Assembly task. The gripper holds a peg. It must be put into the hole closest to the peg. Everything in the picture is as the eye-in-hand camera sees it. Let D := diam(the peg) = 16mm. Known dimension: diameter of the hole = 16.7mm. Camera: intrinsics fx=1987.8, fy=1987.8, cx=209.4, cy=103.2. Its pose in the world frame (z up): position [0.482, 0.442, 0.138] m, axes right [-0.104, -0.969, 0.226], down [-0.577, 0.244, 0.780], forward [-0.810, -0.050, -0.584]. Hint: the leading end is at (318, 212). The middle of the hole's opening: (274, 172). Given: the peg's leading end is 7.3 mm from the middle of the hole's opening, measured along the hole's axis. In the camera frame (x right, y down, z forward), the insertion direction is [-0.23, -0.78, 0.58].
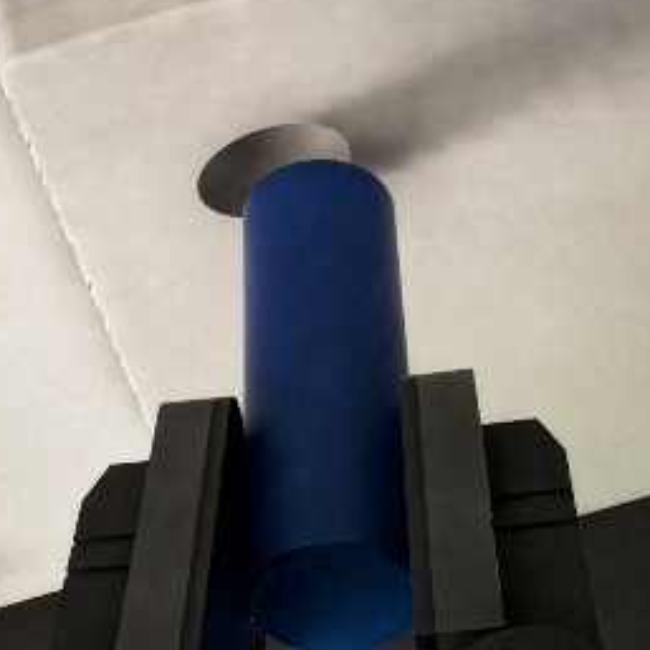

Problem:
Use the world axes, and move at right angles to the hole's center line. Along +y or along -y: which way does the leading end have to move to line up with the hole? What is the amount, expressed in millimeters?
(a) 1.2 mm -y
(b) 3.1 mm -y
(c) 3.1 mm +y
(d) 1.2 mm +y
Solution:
c

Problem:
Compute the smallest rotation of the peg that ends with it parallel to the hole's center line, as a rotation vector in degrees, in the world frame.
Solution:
[12, -14, 0]

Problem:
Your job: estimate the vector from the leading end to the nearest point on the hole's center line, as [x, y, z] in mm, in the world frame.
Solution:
[-1.7, 3.1, 0.0]

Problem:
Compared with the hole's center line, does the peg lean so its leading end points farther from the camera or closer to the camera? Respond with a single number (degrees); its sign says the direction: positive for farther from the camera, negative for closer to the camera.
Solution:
15

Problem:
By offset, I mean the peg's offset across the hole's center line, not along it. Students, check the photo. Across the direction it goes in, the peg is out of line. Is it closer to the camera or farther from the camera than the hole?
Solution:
Closer

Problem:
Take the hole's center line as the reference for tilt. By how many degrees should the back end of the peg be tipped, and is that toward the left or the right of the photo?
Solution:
11°, toward the right.

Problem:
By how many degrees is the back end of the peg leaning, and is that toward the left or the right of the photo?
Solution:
11°, toward the left.
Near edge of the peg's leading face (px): (305, 157)
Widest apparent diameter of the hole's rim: 155 px
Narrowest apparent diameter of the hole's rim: 85 px
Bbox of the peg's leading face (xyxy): [243, 156, 394, 265]
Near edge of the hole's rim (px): (260, 130)
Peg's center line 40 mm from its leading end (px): (332, 519)
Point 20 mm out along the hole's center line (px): (322, 328)
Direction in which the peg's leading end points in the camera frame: [0.01, -0.65, 0.76]
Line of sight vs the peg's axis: 44 deg
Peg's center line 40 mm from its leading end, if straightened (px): (428, 557)
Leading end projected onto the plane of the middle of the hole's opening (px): (301, 157)
